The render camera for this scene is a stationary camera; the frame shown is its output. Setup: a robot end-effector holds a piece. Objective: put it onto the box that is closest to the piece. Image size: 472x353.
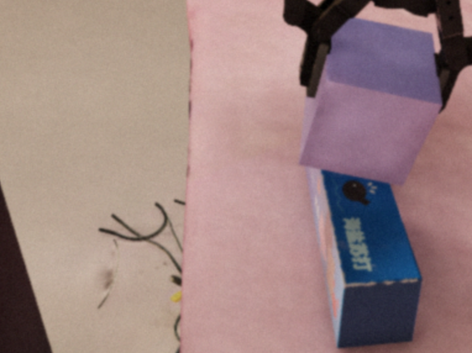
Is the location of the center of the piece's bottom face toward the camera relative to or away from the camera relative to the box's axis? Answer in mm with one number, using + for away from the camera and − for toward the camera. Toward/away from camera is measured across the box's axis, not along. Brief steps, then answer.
Leading end at (352, 138), box at (353, 173)
Gap along the axis ≈ 20.0 mm
Pushed straight on, it lands at (350, 163)
Its miss has a component of 10.2 px away from the camera
Scale that way ≈ 0.83 px/mm
Offset = 10.2 / 0.83 = 12.3 mm
=> 12.3
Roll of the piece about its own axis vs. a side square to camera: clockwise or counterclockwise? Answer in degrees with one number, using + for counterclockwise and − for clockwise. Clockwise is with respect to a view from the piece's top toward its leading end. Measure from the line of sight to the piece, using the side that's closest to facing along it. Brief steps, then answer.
Across its leading end, its midline runs from (302, 128) to (401, 149)
Square to the camera, that would run from (304, 121) to (400, 156)
So it's rolled about 13° counterclockwise
=> 13
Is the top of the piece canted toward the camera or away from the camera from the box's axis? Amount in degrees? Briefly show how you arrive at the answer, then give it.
If it were straight, the piece would be seen about 58° from end-on
It's seen about 49° from end-on
Its top leans 58 - 49 = 9° toward the camera, so its leading end points away from the camera
=> Toward, 9°
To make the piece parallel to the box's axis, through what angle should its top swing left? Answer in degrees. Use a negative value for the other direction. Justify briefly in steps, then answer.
Leading end at (352, 138)
50 mm back along its center line: (373, 82)
If it were straight, that would be at (356, 71)
The difference has a component of 17.8 px right
At about 1.6 px/mm, that's 17.8 / 1.6 = 11.1 mm
Its top leans asin(11.1 / 50) = 13° that way, so its leading end points left
=> 13
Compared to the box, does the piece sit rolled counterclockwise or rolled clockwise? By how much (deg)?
Clockwise, 8°
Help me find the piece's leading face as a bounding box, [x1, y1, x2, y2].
[298, 95, 402, 186]
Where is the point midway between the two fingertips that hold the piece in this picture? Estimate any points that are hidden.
(367, 101)
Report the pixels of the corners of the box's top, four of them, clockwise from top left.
(304, 99), (361, 97), (423, 279), (343, 284)
